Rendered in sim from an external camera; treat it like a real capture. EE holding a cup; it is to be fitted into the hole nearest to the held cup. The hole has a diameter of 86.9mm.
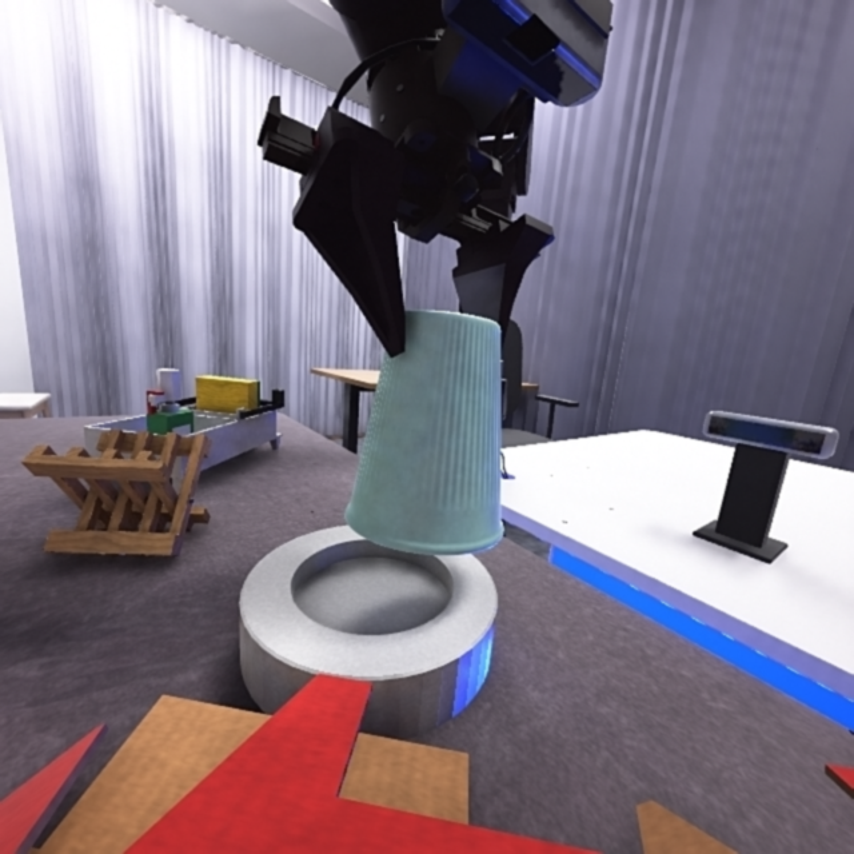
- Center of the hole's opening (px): (374, 577)
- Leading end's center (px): (424, 520)
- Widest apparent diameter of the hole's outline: 163 px
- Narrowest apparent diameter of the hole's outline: 96 px
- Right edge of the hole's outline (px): (453, 582)
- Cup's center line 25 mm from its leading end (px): (429, 475)
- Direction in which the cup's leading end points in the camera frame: [-0.11, 0.99, 0.12]
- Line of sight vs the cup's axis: 70 deg

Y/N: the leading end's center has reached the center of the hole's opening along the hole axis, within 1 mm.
No
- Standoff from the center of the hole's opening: 33.5 mm
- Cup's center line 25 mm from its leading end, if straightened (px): (428, 476)
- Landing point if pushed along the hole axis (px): (419, 575)

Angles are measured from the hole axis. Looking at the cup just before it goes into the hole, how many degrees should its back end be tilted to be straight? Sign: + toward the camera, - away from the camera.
+4°

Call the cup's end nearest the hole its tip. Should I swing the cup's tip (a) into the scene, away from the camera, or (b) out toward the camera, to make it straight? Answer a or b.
a

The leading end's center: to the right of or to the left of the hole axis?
Right

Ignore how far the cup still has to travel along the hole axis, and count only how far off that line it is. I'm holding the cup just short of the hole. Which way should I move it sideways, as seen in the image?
Left.

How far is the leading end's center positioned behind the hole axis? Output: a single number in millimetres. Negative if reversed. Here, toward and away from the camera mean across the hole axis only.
4.3

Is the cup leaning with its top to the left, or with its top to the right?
Top to the right

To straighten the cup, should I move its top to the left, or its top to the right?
Top to the left
